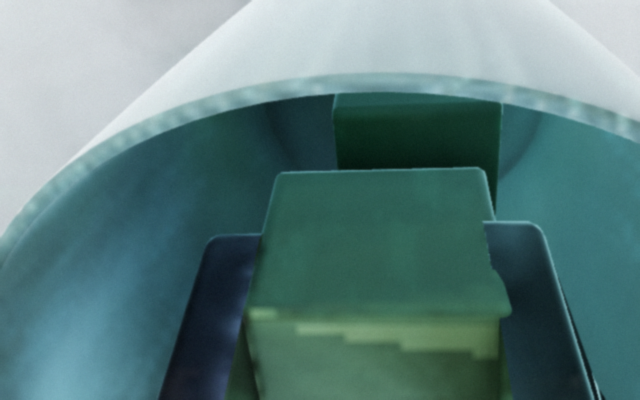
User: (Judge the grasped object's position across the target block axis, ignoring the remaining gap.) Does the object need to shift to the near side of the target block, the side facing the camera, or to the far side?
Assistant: far
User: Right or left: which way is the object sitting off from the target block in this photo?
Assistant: left
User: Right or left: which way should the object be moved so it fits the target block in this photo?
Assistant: right
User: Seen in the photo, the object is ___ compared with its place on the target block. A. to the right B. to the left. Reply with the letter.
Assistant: B
